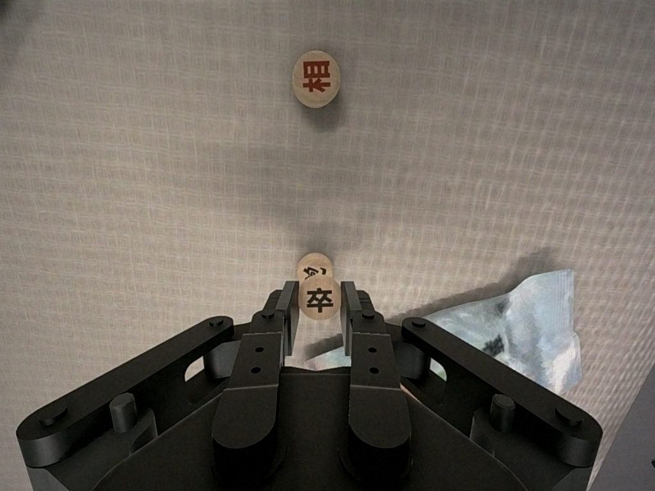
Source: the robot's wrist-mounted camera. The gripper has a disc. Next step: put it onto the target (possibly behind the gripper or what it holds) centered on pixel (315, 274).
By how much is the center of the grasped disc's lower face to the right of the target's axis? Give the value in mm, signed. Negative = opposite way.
3.3

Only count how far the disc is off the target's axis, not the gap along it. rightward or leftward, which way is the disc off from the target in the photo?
rightward

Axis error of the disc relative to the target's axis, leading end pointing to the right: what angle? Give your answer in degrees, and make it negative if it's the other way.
1

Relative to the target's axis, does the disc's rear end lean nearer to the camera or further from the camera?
Nearer

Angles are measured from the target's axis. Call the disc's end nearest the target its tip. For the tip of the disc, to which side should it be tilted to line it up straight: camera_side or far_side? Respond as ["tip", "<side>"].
["tip", "camera_side"]

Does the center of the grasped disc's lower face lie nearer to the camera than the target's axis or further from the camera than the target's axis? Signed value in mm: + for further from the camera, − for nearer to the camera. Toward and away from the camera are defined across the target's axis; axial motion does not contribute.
-2.5

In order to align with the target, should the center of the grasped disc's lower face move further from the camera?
Yes
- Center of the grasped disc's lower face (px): (320, 293)
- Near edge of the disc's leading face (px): (320, 273)
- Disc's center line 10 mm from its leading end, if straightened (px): (320, 303)
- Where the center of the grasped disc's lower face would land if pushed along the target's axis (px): (320, 271)
